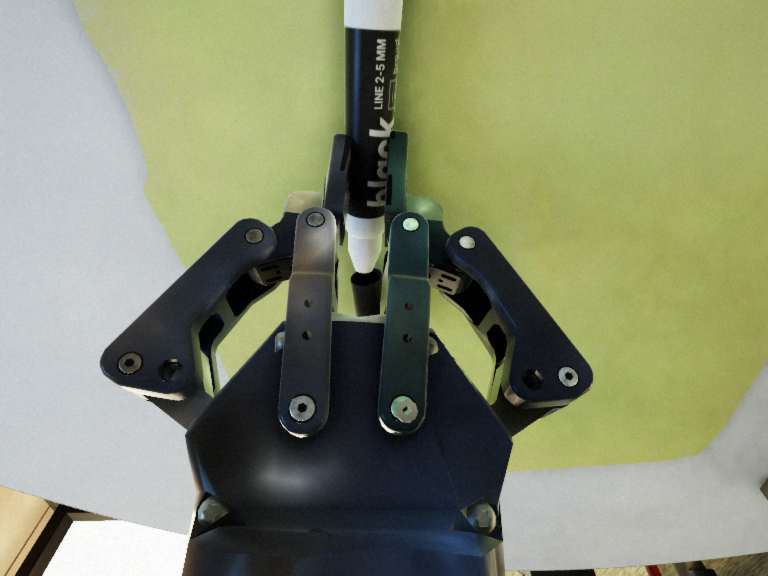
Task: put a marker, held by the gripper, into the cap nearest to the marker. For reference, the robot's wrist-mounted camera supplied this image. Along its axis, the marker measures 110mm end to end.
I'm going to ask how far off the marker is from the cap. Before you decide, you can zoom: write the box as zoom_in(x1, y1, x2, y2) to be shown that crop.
zoom_in(280, 180, 440, 340)
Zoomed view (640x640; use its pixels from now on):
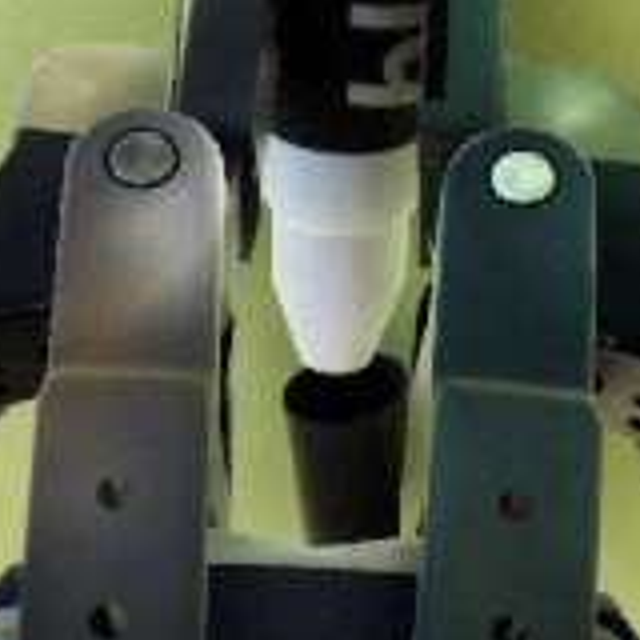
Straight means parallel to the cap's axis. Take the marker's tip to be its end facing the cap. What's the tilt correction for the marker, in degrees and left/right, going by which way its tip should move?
12.7° right
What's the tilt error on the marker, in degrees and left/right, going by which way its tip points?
12.7° left
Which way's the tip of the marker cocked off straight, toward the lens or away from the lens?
Away
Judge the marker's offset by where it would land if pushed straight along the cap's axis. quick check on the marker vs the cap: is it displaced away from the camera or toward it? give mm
toward the camera, 2 mm
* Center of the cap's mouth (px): [345, 388]
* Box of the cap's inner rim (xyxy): [283, 354, 407, 424]
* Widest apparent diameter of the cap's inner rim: 128 px
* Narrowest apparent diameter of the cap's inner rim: 67 px
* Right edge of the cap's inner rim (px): [407, 374]
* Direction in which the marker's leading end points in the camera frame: [-0.06, 0.82, 0.57]
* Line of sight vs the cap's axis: 58.3°
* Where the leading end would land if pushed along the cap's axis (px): [345, 398]
